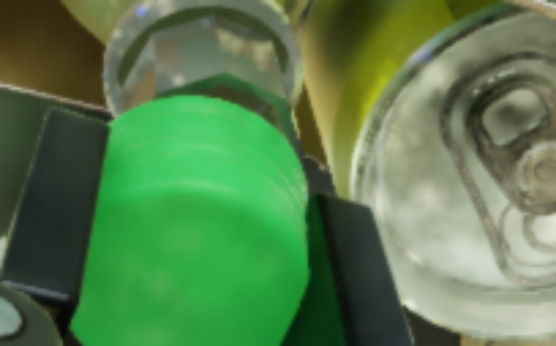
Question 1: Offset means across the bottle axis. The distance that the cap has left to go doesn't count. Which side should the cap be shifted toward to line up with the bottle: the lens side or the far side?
the lens side
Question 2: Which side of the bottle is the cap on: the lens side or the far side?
the far side
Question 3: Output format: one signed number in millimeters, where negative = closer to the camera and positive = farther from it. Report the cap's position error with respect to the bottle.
2.2
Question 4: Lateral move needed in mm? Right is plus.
3.1 mm
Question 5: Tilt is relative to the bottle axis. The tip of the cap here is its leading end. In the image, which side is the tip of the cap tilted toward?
Right
